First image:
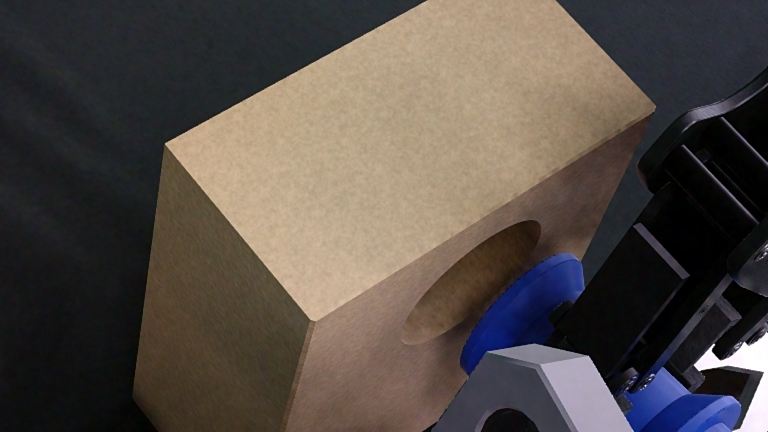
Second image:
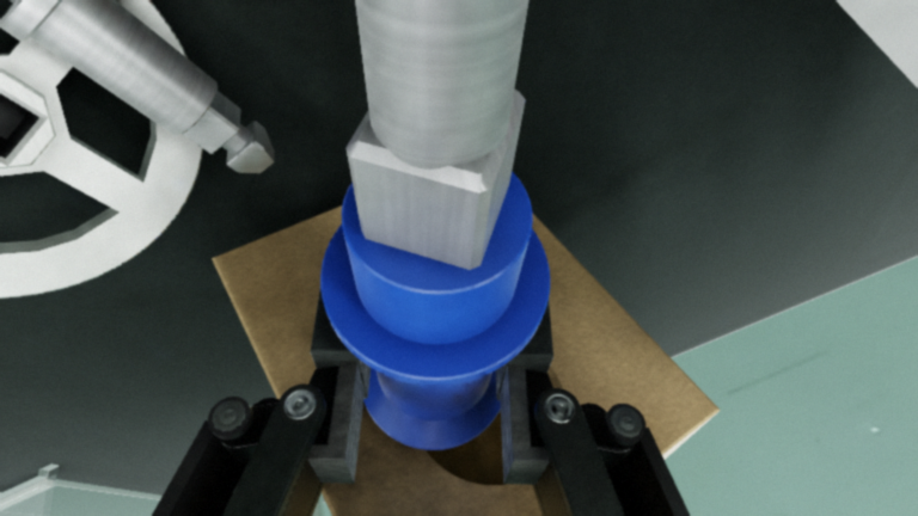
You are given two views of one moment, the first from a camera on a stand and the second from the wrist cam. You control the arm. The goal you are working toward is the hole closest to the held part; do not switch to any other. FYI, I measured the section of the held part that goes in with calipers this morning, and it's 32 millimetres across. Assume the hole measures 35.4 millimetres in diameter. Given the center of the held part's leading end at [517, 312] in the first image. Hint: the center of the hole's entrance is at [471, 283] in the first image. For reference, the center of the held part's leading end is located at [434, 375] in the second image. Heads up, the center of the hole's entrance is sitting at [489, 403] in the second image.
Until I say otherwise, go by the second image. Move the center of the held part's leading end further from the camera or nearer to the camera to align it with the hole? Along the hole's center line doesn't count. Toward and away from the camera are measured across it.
nearer
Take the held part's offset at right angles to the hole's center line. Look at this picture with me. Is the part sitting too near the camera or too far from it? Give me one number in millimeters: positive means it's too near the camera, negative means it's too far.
-2 mm
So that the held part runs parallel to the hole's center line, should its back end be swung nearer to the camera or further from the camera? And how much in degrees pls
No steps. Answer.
further, 5 degrees
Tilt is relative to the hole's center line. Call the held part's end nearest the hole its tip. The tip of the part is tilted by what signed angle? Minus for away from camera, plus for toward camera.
-5°
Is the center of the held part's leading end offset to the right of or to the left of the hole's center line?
left
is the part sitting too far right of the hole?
no
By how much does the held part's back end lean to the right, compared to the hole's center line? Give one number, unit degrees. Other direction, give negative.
1
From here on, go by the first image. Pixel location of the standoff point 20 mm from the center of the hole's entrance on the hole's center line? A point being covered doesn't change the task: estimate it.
[537, 358]
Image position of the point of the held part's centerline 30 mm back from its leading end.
[623, 414]
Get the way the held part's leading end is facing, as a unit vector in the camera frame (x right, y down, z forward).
[-0.67, -0.65, 0.37]
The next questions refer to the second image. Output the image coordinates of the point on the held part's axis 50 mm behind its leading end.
[437, 251]
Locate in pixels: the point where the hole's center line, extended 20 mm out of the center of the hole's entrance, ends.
[499, 363]
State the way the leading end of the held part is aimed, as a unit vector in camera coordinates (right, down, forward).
[-0.05, 0.53, 0.85]
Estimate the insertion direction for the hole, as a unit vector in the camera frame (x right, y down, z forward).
[-0.05, 0.61, 0.79]
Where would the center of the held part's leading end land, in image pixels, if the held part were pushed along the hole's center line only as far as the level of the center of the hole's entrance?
[434, 388]
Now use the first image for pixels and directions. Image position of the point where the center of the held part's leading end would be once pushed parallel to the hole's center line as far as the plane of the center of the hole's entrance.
[494, 286]
